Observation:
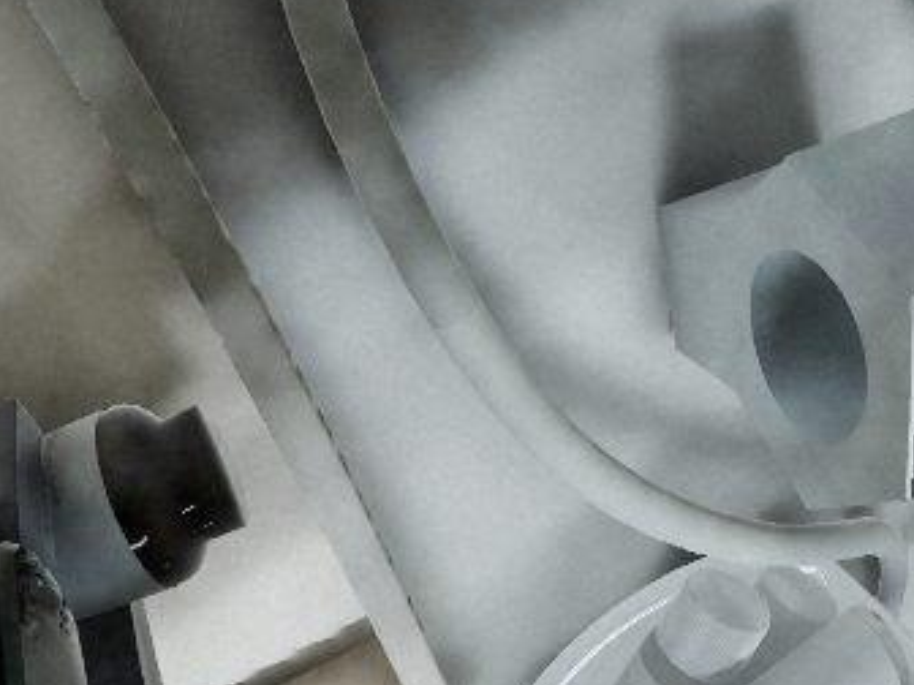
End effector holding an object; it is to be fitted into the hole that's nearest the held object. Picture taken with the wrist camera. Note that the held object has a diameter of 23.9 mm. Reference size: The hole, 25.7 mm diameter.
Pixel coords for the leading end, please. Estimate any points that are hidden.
x=222, y=464
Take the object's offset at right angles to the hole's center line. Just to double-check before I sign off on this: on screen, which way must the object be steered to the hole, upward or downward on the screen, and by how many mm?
Downward, 10.7 mm
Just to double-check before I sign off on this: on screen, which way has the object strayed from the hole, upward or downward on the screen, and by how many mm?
Upward, 10.7 mm
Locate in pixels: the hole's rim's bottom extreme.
x=833, y=445
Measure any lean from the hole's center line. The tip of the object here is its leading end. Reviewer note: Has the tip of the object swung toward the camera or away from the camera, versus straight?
The tip has swung 6° toward the camera.
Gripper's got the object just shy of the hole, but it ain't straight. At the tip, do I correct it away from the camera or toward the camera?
Away
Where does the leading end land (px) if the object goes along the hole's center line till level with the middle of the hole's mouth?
x=763, y=275
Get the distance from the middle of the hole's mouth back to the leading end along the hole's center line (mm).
76.0 mm
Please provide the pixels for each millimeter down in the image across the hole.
7.9
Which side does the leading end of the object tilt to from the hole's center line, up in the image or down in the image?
Up
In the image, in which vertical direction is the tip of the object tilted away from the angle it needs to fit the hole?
Up
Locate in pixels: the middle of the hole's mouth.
x=804, y=348
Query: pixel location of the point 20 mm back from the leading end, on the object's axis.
x=78, y=521
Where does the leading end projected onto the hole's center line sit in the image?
x=243, y=552
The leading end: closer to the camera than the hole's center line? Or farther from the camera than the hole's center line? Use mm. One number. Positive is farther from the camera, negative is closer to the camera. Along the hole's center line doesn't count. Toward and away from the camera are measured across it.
3.8
